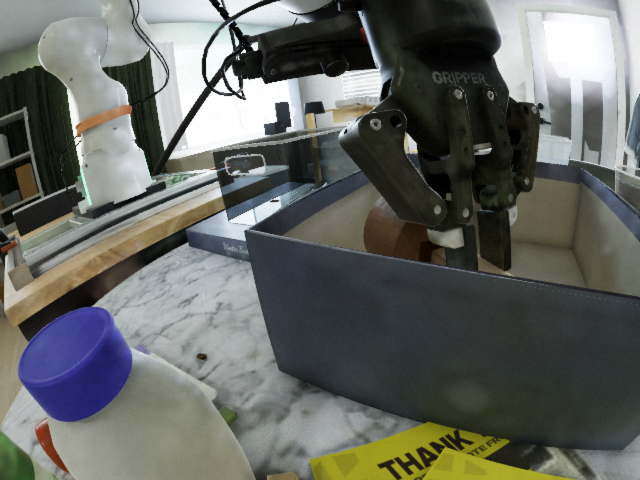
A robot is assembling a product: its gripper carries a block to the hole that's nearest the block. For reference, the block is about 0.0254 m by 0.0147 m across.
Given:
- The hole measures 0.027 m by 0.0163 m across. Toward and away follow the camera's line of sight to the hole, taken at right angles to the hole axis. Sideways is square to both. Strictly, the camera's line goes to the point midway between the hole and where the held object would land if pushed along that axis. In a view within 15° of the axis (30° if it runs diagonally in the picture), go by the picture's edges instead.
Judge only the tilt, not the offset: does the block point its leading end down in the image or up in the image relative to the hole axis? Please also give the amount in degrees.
0°
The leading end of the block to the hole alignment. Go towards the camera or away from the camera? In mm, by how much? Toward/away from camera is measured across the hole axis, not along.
Towards, 7.9 mm
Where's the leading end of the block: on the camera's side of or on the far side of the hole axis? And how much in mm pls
Far side, 7.9 mm
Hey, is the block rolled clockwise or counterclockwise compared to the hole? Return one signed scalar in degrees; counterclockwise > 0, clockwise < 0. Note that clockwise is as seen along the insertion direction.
3
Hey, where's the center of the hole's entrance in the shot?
(435,250)
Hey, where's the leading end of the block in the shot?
(445,255)
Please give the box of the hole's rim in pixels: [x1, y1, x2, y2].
[418, 236, 451, 264]
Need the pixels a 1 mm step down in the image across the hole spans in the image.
1.5
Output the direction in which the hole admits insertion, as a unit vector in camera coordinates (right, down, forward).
[-0.28, -0.36, 0.89]
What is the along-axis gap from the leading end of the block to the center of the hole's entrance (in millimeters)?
3.4 mm
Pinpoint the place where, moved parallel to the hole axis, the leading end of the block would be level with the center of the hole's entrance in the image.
(442,253)
